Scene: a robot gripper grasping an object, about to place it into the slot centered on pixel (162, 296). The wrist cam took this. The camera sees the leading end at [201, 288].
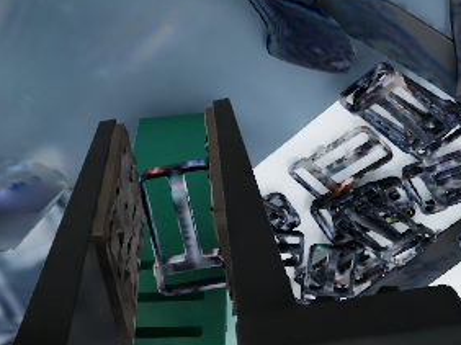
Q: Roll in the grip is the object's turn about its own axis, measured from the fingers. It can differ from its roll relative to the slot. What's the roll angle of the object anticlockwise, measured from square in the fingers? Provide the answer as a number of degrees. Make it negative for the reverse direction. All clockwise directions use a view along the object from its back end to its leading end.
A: +2
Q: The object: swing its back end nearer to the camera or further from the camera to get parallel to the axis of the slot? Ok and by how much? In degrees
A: 13° nearer
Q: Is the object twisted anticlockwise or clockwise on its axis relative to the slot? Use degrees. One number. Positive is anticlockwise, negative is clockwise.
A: +9
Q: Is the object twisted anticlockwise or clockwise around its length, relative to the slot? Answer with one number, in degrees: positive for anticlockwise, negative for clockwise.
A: +9
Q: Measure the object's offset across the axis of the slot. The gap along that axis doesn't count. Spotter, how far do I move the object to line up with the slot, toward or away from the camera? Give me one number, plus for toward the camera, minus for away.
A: -5.3 mm
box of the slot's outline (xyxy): [121, 290, 204, 302]
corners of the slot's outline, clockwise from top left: [123, 293], [204, 290], [204, 300], [121, 302]
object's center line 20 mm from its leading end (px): [185, 221]
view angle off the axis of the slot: 39°
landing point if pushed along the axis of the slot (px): [205, 301]
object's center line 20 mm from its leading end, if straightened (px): [187, 233]
